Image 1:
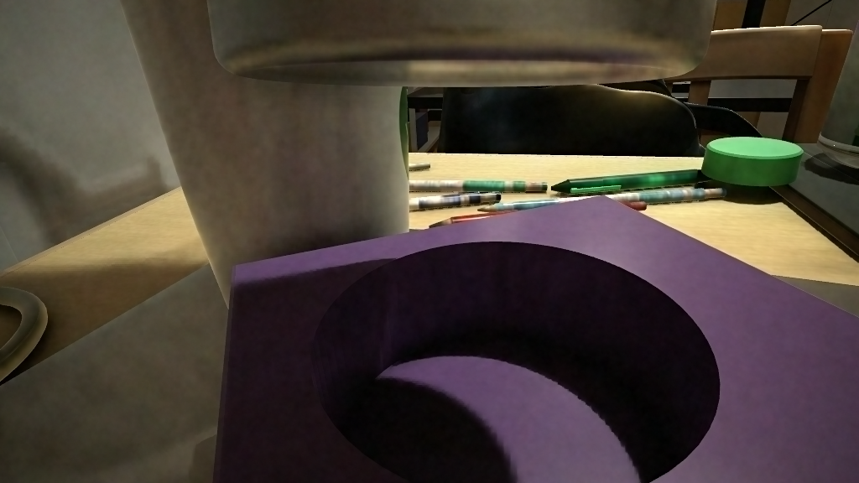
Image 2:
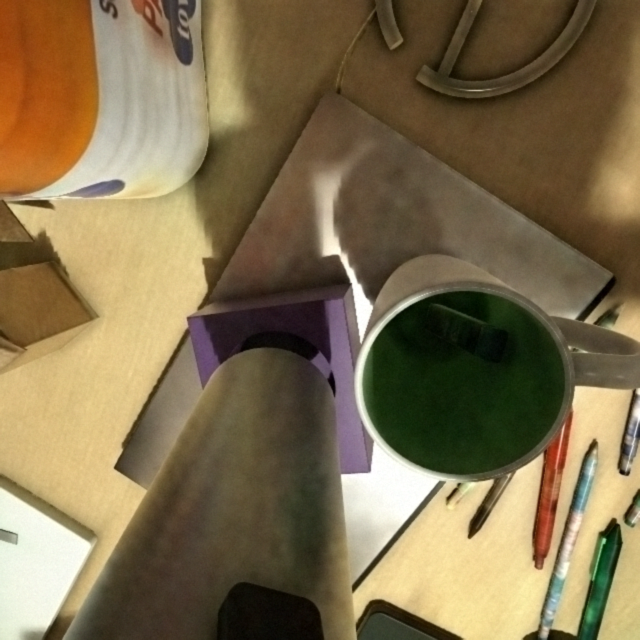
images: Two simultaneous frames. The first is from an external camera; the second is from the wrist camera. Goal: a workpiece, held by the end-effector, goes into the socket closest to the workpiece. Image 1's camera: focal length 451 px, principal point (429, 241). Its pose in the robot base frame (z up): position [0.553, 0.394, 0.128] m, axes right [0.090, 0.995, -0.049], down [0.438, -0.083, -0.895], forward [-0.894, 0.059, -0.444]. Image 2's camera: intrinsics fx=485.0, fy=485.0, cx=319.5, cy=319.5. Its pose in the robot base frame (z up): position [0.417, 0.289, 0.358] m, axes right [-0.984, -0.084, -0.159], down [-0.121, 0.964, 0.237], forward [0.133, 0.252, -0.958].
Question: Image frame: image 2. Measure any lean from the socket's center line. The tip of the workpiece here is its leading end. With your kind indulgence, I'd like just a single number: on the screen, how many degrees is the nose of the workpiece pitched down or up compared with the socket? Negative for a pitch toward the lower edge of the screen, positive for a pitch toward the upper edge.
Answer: +4°
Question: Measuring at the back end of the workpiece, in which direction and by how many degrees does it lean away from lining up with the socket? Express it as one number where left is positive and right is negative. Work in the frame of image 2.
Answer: -9°
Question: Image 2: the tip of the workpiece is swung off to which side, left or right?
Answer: left
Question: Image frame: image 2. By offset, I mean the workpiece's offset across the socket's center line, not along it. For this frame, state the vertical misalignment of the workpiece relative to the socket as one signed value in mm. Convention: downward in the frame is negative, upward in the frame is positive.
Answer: +7 mm
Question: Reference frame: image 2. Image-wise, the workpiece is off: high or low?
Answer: High
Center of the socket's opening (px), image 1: (501, 325)
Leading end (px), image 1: (453, 79)
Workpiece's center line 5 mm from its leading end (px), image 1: (454, 47)
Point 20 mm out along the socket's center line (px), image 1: (504, 235)
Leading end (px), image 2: (269, 407)
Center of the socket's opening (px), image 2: (277, 387)
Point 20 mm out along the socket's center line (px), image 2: (269, 399)
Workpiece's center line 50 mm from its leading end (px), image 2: (258, 461)
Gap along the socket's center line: 47 mm
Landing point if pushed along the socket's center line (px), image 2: (288, 377)
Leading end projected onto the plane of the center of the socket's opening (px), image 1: (459, 309)
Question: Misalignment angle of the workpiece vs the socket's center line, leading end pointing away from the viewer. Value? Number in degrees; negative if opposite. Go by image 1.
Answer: -10
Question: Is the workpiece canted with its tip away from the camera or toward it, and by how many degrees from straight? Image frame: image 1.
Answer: Tip toward the camera, 10°
